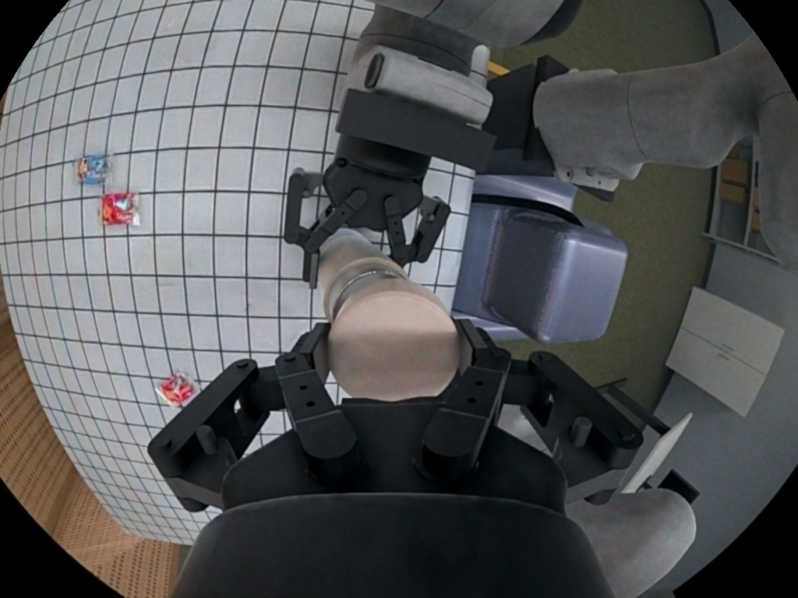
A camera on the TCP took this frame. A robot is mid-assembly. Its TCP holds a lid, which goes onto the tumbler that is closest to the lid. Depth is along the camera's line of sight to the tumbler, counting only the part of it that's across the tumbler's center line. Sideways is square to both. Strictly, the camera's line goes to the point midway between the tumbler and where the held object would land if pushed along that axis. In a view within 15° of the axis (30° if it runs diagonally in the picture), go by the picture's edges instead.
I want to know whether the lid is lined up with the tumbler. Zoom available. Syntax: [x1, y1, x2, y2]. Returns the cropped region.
[270, 200, 490, 420]
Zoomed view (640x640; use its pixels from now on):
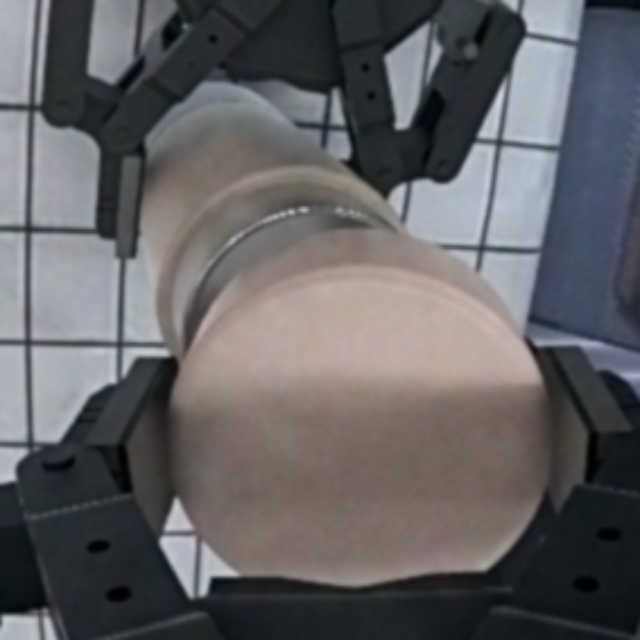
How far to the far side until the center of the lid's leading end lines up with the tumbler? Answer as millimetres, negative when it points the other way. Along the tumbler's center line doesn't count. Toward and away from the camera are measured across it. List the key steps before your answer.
Leading end at [359, 395], tumbler at [312, 333]
Gap along the axis ≈ 29.2 mm
Pushed straight on, it lands at [320, 333]
Its miss has a component of 4.0 px to the far side
Scale that way ≈ 4.16 px/mm
Offset = 4.0 / 4.16 = 1.0 mm
=> -1.0
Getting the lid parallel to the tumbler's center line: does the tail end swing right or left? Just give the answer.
Right
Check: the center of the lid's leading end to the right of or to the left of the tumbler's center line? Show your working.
Leading end at [359, 395], tumbler at [312, 333]
Gap along the axis ≈ 29.2 mm
Pushed straight on, it lands at [320, 333]
Its miss has a component of 6.4 px right
Scale that way ≈ 4.67 px/mm
Offset = 6.4 / 4.67 = 1.4 mm
=> Right
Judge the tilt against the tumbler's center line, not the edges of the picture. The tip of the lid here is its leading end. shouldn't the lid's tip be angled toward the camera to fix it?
yes
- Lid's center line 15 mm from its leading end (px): [359, 431]
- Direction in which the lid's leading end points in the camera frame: [-0.02, -0.30, 0.95]
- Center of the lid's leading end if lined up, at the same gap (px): [350, 395]
